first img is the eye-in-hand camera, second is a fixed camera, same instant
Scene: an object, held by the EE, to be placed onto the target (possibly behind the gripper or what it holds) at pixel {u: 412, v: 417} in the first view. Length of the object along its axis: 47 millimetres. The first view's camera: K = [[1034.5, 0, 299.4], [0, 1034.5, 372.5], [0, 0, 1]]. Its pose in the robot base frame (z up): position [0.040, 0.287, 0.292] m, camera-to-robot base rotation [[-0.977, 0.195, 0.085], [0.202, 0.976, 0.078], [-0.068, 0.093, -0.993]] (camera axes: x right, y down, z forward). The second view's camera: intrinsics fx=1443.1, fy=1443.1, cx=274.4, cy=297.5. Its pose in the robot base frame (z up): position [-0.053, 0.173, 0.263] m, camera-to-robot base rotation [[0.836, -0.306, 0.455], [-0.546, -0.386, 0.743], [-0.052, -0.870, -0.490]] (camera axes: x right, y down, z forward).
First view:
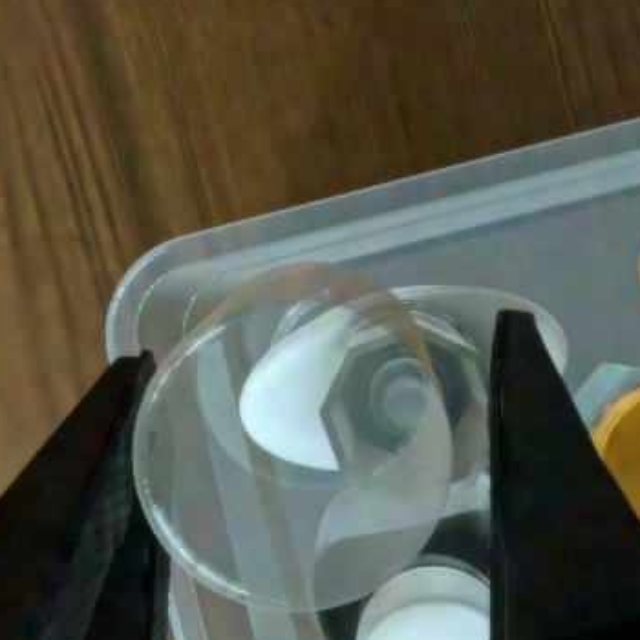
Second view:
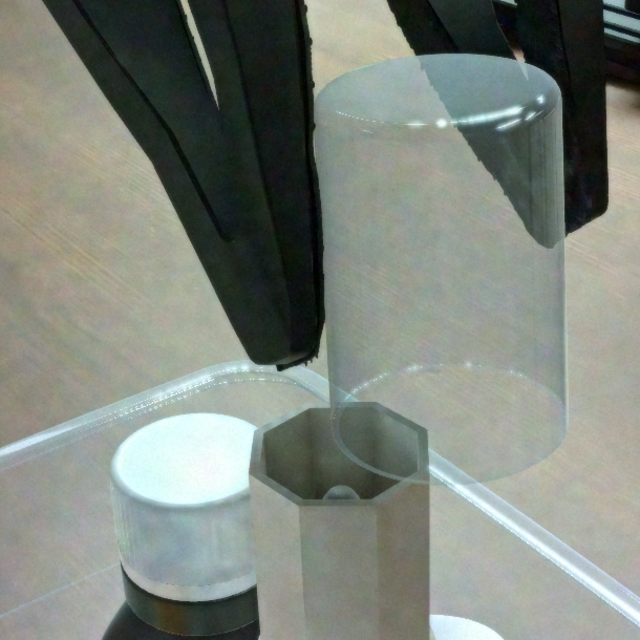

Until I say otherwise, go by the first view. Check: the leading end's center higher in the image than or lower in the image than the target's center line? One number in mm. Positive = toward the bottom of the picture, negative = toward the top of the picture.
-5.9
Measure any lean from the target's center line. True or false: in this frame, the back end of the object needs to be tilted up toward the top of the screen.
True
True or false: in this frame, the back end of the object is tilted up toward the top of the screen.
False
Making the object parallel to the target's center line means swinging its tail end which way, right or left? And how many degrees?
left, 1 deg
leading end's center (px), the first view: (312, 378)
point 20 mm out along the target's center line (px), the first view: (418, 439)
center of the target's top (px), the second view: (339, 451)
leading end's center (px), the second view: (448, 420)
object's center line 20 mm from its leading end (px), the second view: (443, 286)
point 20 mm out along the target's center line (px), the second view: (334, 325)
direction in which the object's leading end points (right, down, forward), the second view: [0.09, 0.90, 0.44]
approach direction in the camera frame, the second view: [0.05, 0.87, 0.49]
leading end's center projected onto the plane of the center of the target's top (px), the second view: (448, 448)
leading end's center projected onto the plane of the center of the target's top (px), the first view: (314, 374)
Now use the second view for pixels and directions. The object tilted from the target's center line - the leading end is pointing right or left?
right
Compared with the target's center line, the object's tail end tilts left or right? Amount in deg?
left, 2 deg
